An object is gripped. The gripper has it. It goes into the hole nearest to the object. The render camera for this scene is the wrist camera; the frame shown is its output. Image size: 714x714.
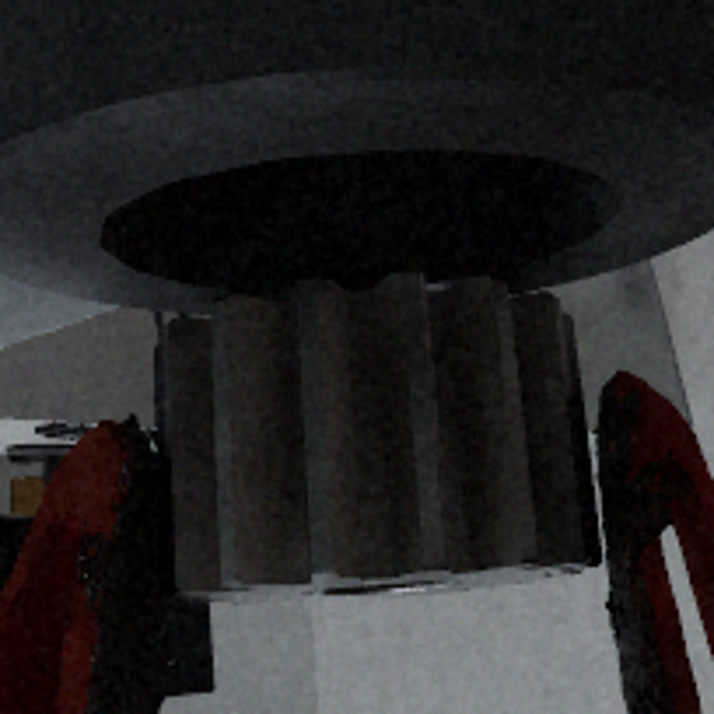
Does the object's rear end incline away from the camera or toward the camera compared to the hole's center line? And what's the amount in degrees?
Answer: 5 degrees toward
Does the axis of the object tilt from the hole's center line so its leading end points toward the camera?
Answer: no
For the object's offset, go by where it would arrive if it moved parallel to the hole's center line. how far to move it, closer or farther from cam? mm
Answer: closer, 23 mm
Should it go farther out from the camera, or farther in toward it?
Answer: Farther in toward the camera, 23 mm.
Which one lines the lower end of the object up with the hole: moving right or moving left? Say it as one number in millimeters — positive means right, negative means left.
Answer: 0
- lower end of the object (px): [363, 338]
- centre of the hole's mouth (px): [360, 236]
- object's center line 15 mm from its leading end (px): [374, 483]
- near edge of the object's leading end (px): [358, 272]
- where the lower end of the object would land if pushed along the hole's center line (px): [360, 294]
